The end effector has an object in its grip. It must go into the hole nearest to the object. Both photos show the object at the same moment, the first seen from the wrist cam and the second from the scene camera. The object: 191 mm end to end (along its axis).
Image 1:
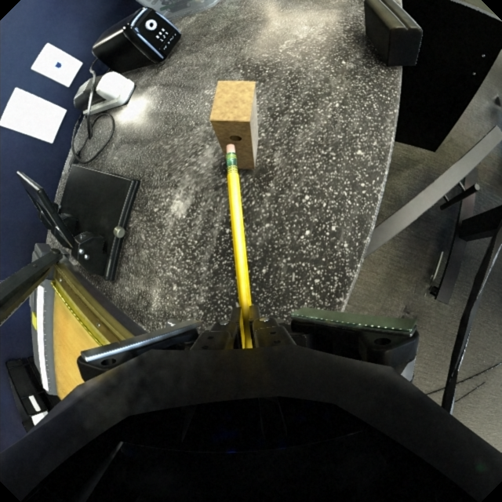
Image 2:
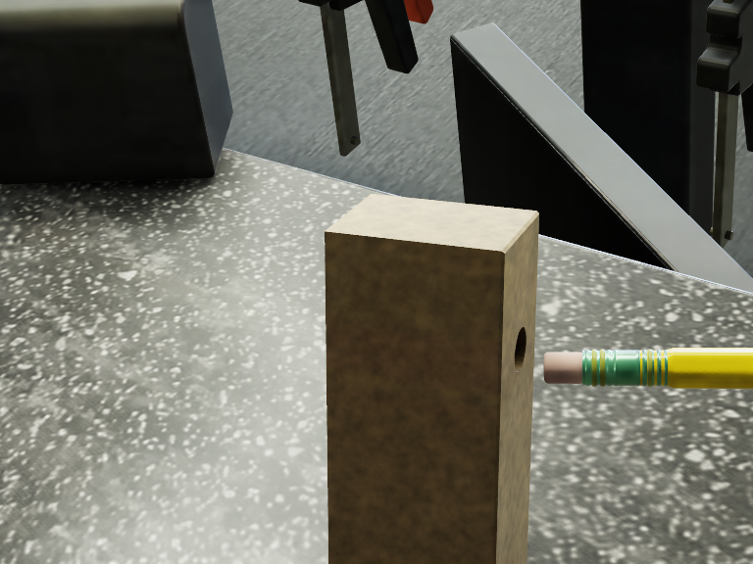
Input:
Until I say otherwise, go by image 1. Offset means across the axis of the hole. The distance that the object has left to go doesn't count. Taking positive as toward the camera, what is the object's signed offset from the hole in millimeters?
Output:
-2.4 mm
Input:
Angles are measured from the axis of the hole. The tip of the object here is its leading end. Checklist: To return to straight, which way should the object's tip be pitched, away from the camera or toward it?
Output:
The tip should be pitched 5° toward the camera.
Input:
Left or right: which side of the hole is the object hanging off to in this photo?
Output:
left
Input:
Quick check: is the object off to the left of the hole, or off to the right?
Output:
It's off to the left.
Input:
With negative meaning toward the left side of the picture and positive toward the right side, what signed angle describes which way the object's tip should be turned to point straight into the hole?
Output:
+11°
